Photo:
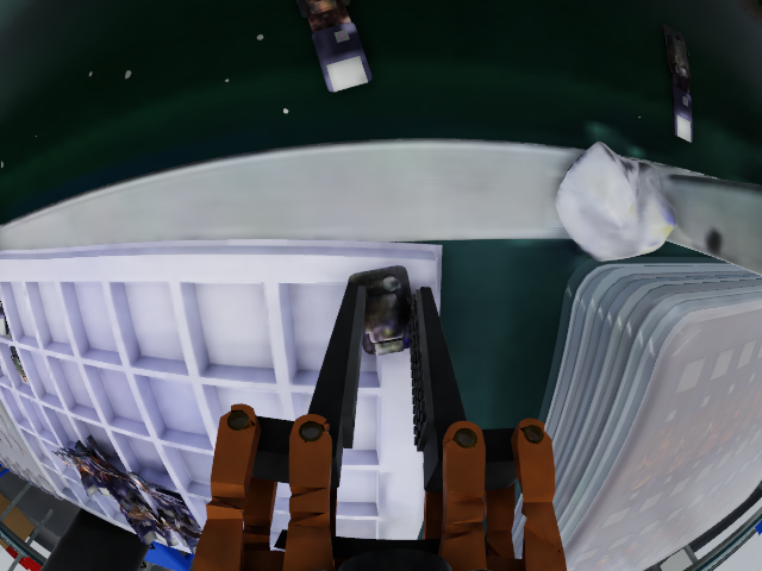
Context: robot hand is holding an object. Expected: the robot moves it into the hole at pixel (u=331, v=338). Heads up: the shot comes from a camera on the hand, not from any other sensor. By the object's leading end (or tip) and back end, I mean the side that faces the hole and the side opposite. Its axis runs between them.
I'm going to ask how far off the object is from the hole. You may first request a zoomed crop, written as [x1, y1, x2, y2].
[150, 110, 510, 470]
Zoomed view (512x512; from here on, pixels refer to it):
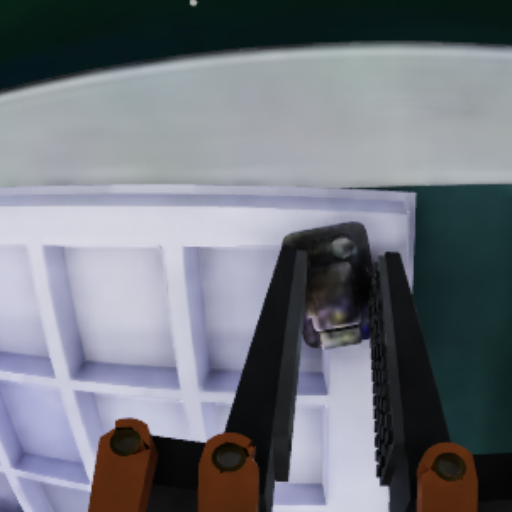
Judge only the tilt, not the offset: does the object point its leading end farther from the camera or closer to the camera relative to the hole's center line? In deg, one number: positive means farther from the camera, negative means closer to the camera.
1
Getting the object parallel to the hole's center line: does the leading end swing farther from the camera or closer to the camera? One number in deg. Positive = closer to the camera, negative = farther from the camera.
1
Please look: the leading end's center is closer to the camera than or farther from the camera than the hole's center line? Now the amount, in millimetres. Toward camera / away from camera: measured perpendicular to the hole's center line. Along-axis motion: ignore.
Closer, 18.4 mm
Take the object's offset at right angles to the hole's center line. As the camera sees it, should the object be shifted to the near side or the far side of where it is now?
the far side
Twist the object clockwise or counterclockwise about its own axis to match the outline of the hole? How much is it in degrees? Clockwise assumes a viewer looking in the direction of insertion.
Clockwise, 12°
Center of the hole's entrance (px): [258, 326]
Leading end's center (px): [334, 286]
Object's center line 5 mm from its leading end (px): [334, 292]
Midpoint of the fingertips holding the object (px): [338, 282]
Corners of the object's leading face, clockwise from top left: [279, 234], [364, 218], [384, 334], [306, 348]
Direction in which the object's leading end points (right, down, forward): [0.00, -0.28, 0.96]
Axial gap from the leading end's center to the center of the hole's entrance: 2.1 mm
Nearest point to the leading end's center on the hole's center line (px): [257, 328]
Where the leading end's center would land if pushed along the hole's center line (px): [333, 284]
